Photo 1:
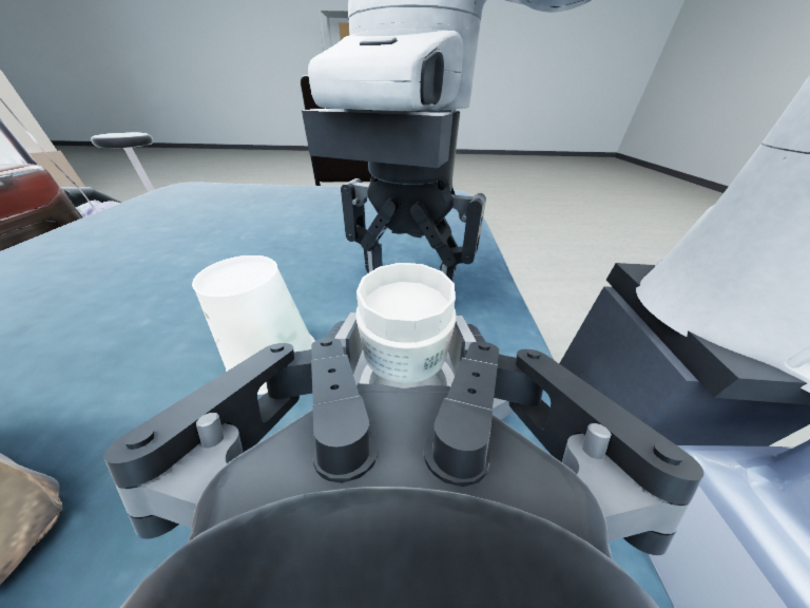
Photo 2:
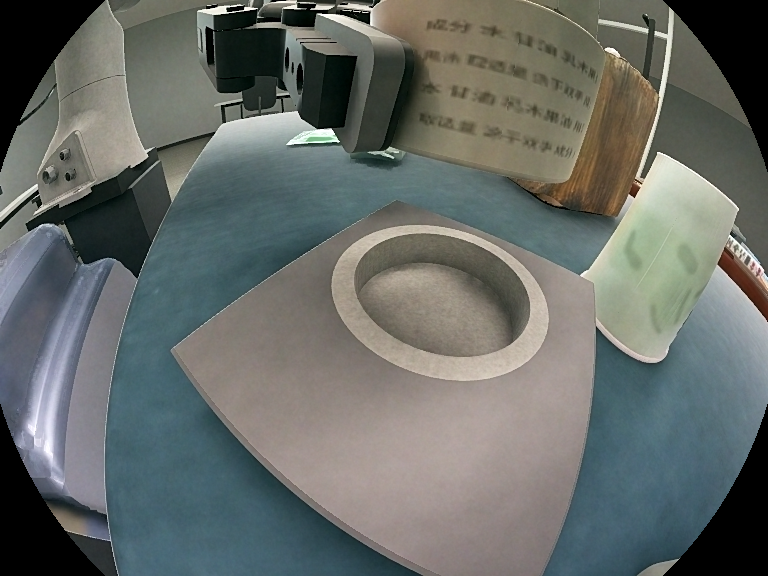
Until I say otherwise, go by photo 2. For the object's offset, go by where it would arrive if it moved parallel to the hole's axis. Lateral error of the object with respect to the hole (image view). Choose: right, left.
Left

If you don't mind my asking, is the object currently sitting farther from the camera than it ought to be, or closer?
farther
